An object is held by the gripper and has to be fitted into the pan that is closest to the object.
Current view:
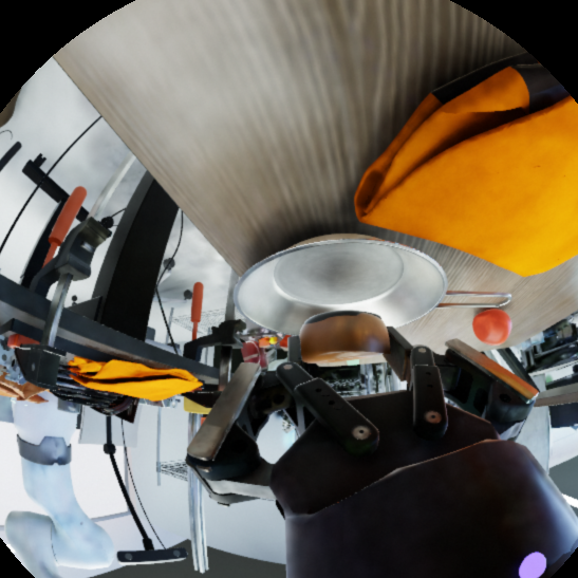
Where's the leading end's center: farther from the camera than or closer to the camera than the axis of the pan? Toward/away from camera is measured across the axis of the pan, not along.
farther

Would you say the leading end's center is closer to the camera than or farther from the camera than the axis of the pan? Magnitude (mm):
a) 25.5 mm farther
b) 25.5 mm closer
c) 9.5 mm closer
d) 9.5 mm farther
d

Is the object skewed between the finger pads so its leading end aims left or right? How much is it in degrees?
right, 2 degrees

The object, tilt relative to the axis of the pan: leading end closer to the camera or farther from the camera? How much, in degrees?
closer, 8 degrees

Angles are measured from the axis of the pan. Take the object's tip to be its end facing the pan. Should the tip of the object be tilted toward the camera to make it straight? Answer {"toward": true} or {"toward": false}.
{"toward": false}

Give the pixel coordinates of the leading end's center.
(342, 317)

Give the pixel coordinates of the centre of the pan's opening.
(341, 307)

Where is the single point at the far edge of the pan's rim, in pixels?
(343, 336)

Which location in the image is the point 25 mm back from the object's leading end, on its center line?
(345, 354)

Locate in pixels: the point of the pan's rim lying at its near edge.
(335, 244)

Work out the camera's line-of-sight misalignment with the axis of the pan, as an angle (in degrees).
67 degrees

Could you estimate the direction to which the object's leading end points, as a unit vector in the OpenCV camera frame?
[-0.05, -0.98, 0.21]

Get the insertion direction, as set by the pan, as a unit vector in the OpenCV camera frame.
[0.00, -0.94, 0.34]

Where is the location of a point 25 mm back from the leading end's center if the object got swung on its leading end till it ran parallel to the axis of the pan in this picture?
(344, 353)

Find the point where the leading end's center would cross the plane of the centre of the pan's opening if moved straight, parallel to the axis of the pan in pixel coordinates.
(341, 312)
